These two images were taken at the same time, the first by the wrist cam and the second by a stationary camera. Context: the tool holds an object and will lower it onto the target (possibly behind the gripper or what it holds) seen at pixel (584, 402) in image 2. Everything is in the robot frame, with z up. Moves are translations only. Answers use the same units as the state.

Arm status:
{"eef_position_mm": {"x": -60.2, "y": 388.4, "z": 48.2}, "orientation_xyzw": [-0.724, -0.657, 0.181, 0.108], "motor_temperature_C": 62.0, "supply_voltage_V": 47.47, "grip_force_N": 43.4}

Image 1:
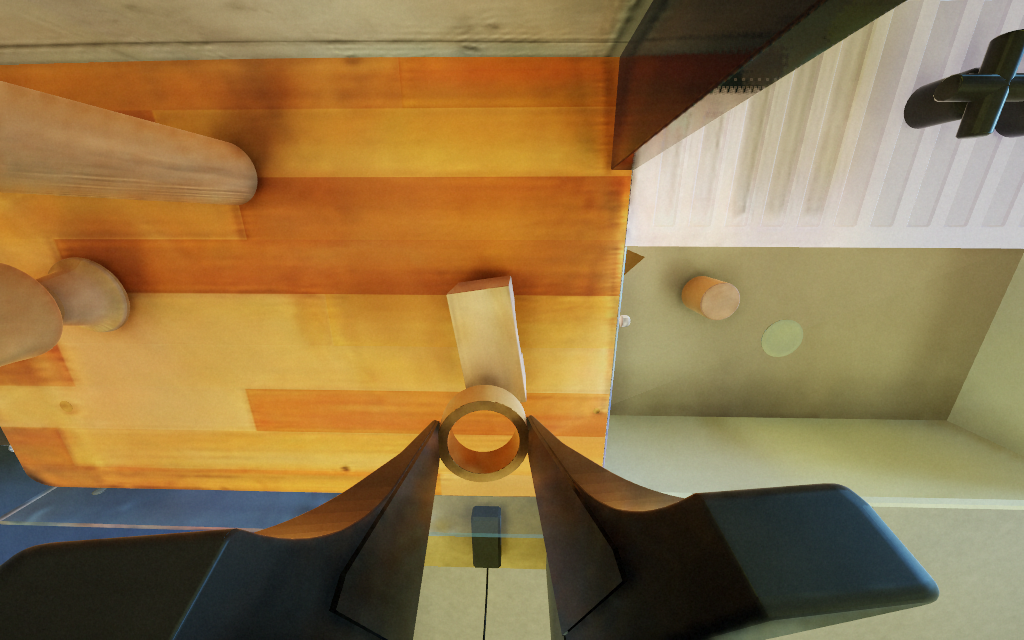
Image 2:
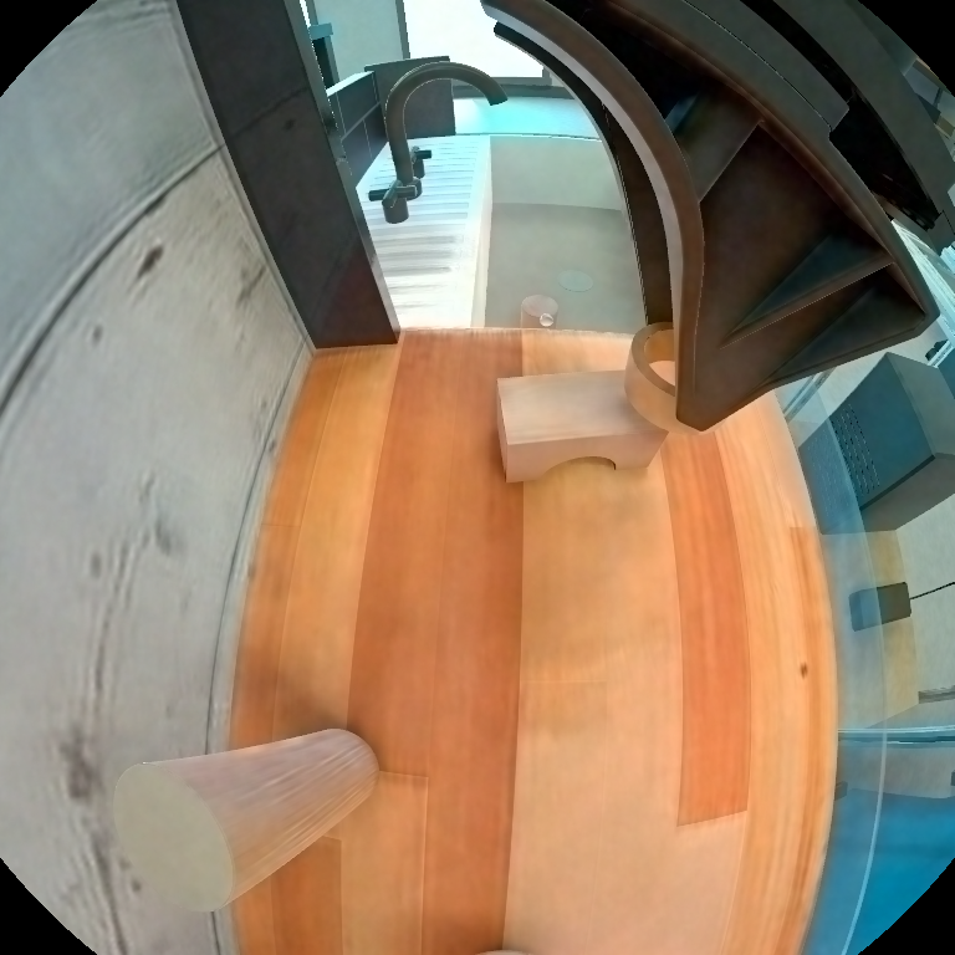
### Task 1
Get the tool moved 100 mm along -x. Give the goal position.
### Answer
{"x": -160.2, "y": 388.4, "z": 48.2}
